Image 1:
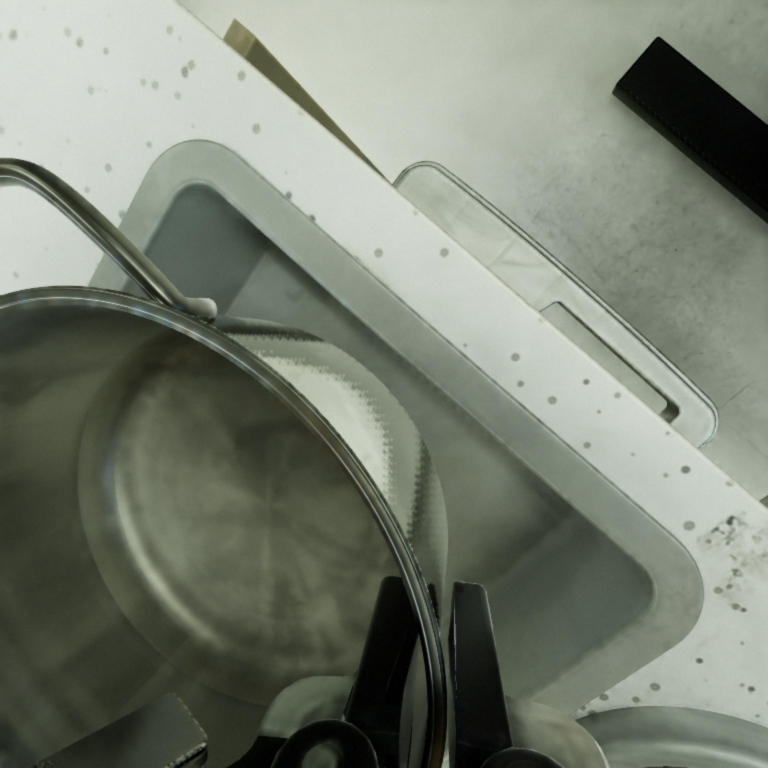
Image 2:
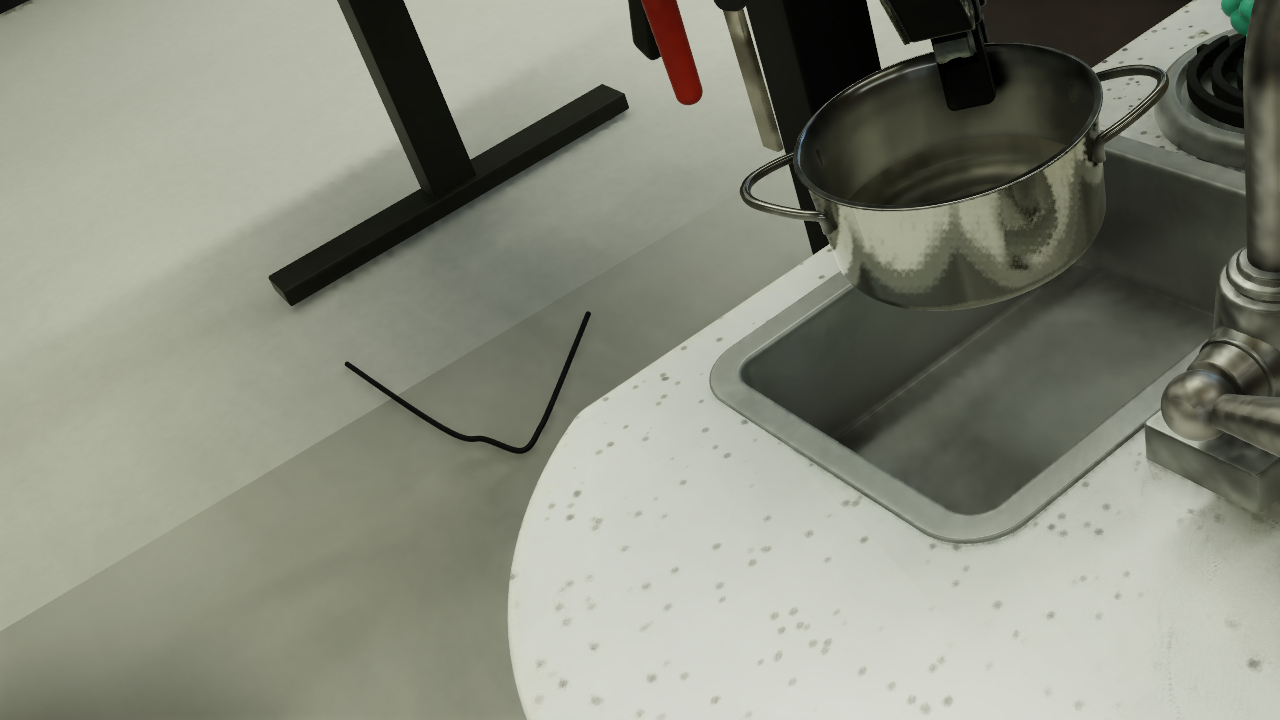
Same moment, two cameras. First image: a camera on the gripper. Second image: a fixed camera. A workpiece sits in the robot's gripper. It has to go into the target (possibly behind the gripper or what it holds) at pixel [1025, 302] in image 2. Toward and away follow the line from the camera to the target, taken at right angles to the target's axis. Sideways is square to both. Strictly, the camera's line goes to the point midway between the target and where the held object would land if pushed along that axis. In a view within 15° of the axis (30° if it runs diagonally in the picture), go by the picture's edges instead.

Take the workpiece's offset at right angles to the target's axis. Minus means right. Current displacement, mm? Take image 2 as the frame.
18.6 mm
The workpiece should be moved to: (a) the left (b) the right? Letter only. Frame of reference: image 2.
b
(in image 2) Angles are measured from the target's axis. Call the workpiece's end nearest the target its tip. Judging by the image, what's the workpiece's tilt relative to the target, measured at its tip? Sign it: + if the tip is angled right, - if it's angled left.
2°
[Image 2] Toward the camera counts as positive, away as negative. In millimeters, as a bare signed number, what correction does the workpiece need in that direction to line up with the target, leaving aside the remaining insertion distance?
11.3
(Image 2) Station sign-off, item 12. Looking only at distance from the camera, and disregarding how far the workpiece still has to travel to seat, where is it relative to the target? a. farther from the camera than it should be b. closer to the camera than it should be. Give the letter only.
a
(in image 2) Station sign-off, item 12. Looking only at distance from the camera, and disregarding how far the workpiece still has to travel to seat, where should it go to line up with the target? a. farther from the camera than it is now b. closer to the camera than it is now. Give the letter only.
b
